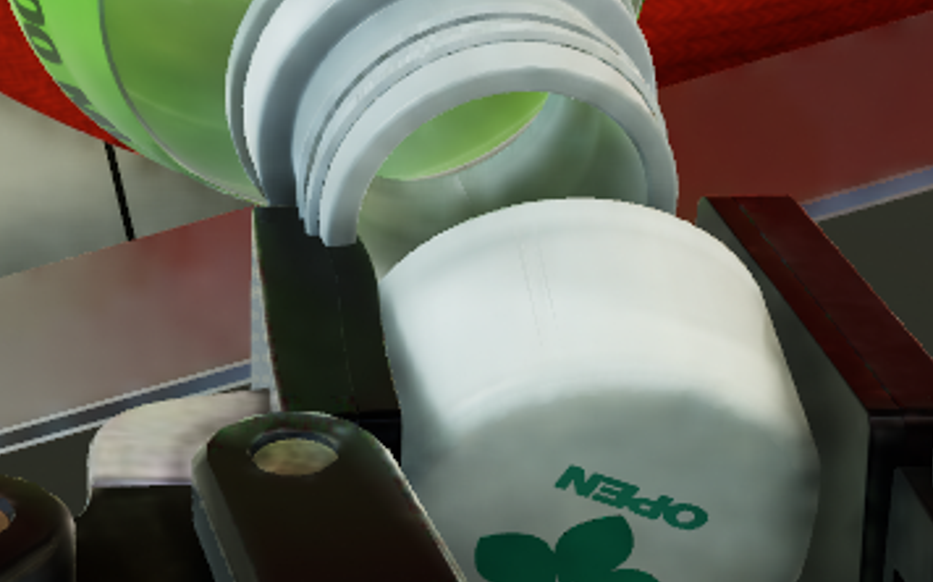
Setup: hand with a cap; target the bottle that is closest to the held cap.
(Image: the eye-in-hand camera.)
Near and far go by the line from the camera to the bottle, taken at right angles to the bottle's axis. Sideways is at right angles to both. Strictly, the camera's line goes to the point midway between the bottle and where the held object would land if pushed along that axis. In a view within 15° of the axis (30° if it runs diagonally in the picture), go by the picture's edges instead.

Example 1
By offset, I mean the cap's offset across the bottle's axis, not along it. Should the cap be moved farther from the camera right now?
No

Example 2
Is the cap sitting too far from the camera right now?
Yes

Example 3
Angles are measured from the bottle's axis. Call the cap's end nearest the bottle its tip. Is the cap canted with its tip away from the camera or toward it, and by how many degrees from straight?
Tip toward the camera, 3°

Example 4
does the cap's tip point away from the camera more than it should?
no

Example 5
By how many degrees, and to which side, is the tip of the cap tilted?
8° to the right

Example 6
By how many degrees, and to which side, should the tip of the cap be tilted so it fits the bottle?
8° to the left
